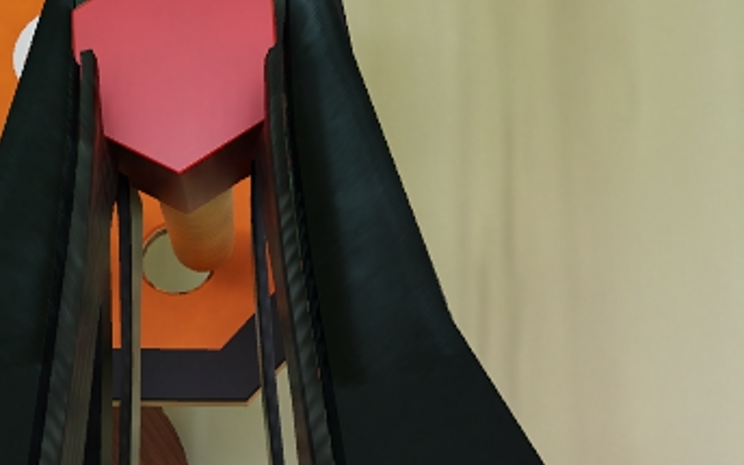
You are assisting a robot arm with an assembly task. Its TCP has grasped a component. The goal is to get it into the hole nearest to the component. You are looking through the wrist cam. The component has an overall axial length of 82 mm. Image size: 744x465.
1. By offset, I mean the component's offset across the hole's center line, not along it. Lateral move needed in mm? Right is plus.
-3.8 mm
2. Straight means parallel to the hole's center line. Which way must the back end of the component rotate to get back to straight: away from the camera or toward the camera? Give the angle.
Away from the camera, 13°
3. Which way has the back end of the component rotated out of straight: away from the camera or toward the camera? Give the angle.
Toward the camera, 13°
